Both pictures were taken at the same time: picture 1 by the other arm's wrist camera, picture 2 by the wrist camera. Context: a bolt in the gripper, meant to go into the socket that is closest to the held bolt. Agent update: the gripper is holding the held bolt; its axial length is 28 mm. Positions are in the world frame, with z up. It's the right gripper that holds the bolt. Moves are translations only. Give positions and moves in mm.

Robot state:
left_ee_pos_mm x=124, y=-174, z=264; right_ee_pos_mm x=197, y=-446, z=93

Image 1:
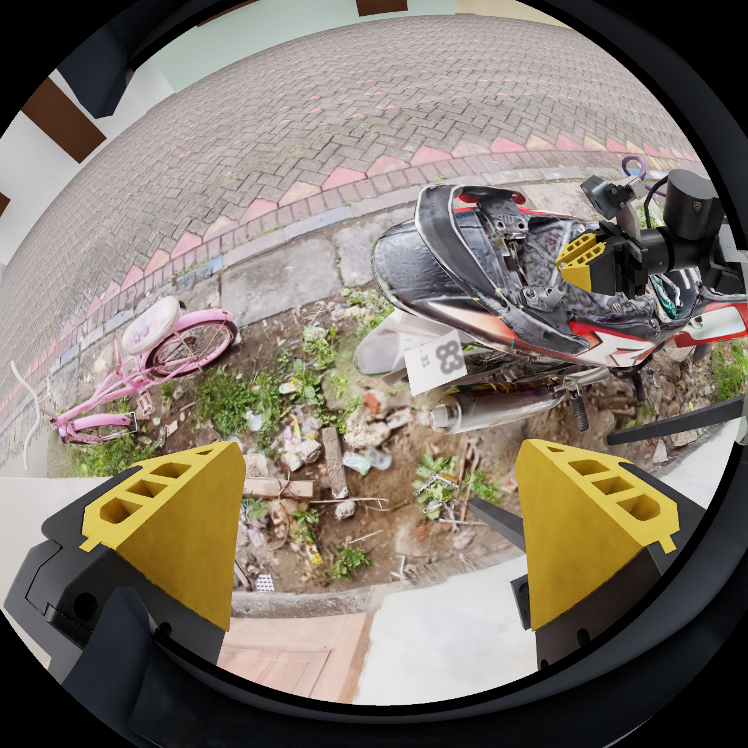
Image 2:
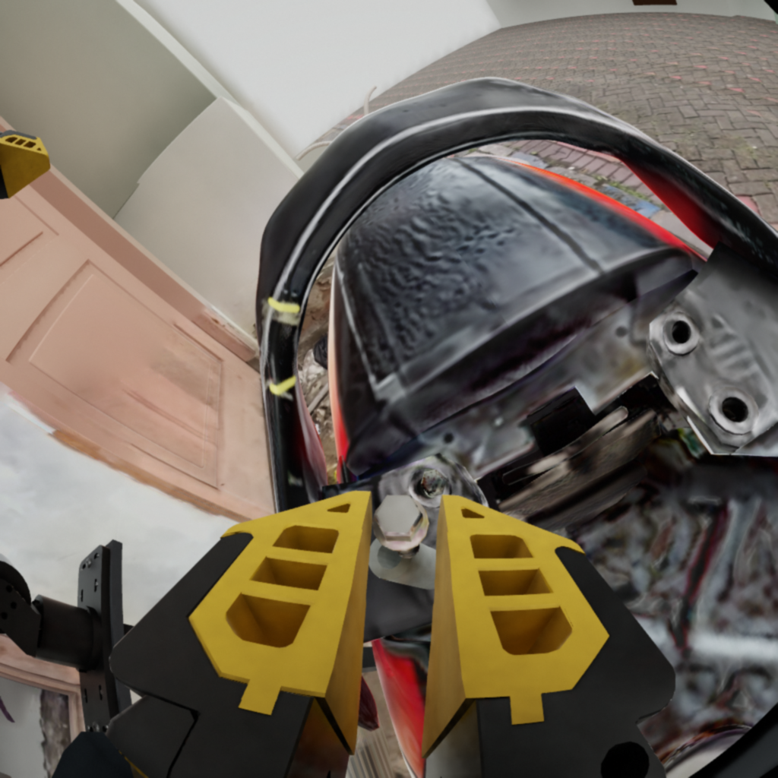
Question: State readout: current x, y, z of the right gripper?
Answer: x=197, y=-446, z=93
